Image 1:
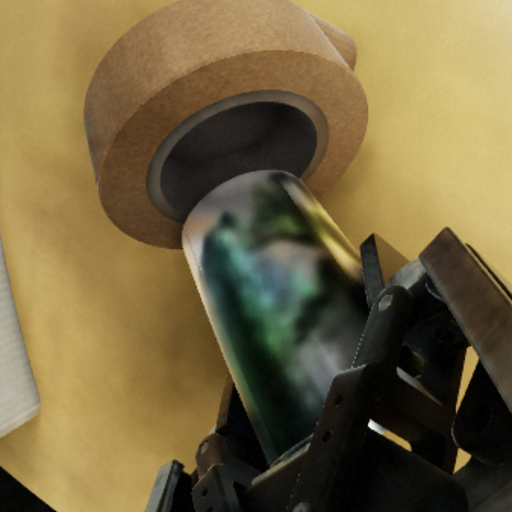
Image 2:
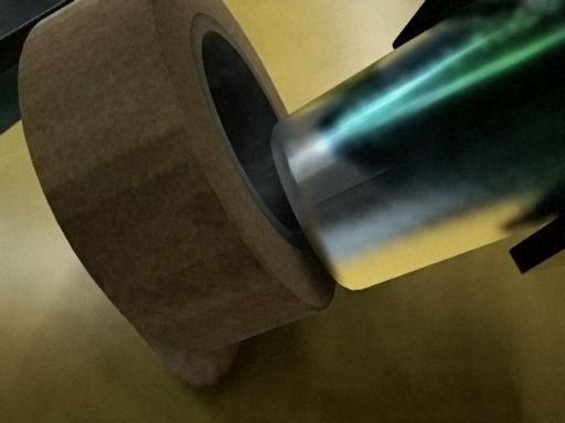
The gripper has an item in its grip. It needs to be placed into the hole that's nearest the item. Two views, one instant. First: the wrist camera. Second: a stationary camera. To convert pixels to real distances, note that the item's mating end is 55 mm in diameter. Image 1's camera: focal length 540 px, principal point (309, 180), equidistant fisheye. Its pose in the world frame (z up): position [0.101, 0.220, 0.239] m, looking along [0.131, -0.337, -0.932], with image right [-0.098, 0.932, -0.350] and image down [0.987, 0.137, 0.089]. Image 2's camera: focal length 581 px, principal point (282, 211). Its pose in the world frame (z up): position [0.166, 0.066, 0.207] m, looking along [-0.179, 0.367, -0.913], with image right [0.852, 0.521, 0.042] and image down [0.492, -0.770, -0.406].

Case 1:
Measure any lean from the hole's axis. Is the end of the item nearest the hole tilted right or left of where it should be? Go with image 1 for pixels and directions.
left

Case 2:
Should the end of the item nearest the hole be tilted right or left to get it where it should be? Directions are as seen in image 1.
right

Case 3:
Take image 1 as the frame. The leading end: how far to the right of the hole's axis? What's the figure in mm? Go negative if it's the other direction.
-7

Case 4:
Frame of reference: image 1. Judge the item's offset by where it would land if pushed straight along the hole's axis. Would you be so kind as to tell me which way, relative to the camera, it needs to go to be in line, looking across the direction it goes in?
Toward the camera
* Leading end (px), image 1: (242, 213)
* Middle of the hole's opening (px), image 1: (241, 165)
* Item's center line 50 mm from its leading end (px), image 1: (302, 323)
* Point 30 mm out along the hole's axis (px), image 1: (273, 235)
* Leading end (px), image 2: (308, 210)
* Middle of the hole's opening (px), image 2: (259, 132)
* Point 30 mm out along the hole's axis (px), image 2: (364, 83)
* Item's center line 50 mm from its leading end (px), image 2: (478, 128)
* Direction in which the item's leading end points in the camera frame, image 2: [-0.88, 0.43, 0.21]
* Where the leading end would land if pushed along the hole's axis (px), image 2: (302, 212)
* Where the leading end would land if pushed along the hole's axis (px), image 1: (240, 209)

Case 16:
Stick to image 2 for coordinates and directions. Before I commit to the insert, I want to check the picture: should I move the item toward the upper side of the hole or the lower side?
Move it toward the upper side in the picture.

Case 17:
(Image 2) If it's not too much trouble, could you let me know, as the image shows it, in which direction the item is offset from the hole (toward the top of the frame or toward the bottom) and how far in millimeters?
Toward the bottom of the frame, 25 mm
